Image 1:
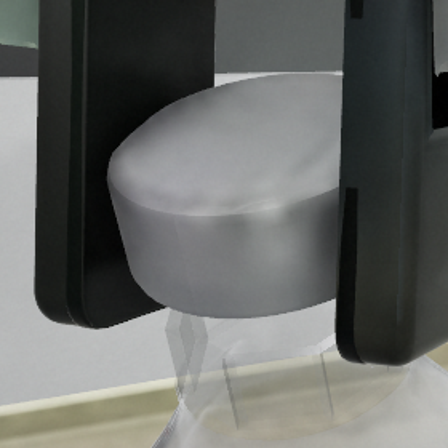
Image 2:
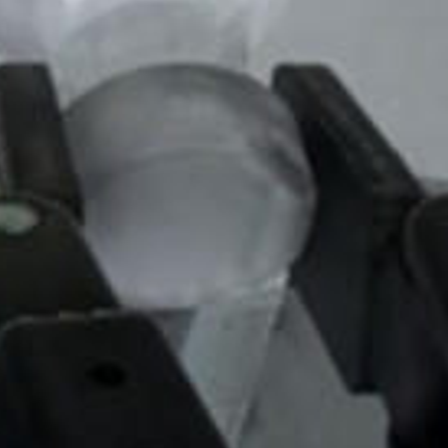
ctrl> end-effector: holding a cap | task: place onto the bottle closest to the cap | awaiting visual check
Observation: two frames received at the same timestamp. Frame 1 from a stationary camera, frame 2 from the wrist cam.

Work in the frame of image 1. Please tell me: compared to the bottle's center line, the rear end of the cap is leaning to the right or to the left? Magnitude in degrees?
0 degrees
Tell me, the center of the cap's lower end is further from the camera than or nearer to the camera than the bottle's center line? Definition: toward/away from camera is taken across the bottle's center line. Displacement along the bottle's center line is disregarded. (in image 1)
further
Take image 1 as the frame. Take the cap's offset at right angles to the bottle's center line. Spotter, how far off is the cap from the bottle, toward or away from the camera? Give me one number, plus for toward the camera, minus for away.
-1.9 mm
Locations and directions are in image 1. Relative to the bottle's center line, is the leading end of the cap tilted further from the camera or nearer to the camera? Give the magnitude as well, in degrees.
nearer, 1 degree
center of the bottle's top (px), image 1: [283, 290]
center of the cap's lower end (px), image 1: [278, 237]
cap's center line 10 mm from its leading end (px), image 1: [261, 152]
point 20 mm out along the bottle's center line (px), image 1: [249, 119]
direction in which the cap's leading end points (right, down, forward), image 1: [0.09, 0.89, 0.44]
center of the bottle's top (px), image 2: [163, 125]
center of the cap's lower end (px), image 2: [167, 148]
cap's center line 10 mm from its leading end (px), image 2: [180, 218]
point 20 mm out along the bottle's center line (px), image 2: [192, 266]
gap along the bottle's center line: 5.1 mm
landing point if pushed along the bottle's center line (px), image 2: [160, 114]
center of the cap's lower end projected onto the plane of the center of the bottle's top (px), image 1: [287, 279]
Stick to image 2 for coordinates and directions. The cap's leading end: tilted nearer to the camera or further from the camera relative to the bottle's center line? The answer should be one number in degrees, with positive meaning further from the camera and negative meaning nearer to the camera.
1
